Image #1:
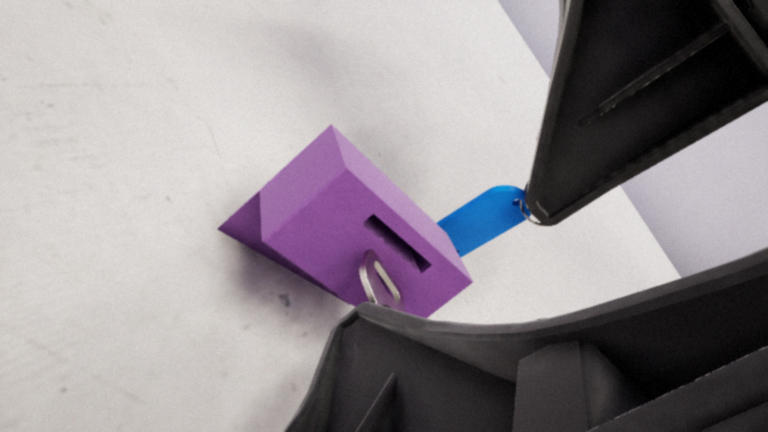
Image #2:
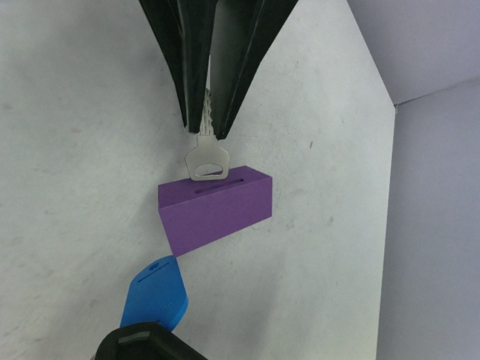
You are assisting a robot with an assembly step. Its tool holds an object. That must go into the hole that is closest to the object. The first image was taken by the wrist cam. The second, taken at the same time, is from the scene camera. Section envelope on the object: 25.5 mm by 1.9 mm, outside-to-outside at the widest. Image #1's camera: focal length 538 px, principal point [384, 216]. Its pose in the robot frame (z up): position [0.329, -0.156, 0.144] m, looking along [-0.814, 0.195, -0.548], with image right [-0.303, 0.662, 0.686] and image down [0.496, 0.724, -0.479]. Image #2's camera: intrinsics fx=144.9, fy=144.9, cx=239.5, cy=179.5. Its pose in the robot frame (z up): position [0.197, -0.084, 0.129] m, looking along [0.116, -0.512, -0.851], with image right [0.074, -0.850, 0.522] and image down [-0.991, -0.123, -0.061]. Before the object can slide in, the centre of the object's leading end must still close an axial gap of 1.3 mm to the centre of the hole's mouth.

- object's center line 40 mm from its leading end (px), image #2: [205, 107]
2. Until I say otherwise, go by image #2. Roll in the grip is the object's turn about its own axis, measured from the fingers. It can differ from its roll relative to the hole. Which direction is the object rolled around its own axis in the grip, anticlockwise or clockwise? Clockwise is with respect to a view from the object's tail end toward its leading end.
clockwise
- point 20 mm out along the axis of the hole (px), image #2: [215, 148]
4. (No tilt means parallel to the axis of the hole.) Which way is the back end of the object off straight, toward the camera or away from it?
Away from the camera, by 12°.
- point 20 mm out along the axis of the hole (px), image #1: [416, 288]
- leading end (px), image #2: [209, 180]
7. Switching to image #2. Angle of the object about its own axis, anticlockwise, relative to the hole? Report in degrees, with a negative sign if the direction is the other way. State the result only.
-12
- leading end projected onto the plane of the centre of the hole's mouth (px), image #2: [210, 182]
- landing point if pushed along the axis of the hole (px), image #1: [384, 268]
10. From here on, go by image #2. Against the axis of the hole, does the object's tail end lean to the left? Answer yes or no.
no
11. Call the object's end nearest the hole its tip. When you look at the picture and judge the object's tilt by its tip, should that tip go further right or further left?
The tip should go further right.
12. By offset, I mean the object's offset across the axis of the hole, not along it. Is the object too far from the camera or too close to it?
Too far from the camera, by 7.3 mm.
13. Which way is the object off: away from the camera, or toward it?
away
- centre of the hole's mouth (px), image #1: [398, 245]
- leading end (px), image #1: [385, 271]
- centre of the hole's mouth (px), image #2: [220, 185]
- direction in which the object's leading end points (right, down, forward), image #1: [0.02, -0.56, 0.83]
